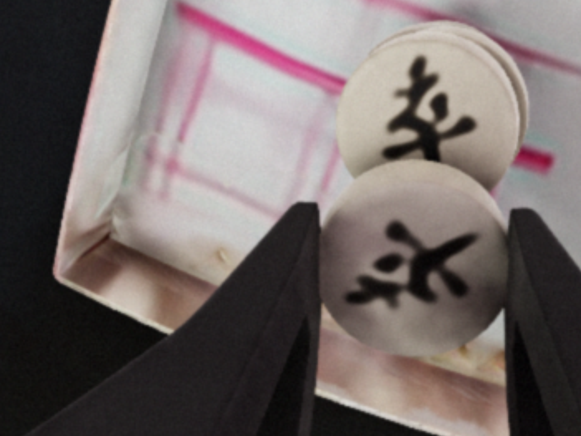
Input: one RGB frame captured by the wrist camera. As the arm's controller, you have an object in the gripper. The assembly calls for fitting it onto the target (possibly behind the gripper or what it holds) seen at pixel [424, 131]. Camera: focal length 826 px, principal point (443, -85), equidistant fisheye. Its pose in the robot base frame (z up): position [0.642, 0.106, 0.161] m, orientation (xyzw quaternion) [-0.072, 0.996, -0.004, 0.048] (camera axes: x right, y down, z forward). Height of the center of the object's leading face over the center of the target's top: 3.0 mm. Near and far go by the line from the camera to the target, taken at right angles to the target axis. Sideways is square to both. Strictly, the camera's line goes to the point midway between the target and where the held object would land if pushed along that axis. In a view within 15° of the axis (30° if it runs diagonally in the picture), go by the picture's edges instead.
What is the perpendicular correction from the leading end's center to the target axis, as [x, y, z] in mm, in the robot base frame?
[1.3, -16.2, 0.0]
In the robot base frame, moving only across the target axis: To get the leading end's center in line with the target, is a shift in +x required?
Yes
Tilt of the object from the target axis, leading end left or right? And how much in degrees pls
Left, 6 degrees
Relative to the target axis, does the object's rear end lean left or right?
Right
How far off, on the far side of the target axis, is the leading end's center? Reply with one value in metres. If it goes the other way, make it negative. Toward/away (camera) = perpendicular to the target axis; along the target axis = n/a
+0.016
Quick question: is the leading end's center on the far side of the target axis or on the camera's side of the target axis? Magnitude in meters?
Far side, 0.016 m
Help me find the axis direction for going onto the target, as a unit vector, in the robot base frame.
[0.00, 0.00, -1.00]
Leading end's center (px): (414, 244)
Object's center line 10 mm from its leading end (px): (413, 273)
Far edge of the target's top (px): (392, 211)
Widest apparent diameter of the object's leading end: 185 px
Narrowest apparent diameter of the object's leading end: 166 px
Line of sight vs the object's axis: 23 degrees
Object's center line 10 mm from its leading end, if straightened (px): (405, 272)
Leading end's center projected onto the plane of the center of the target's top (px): (417, 237)
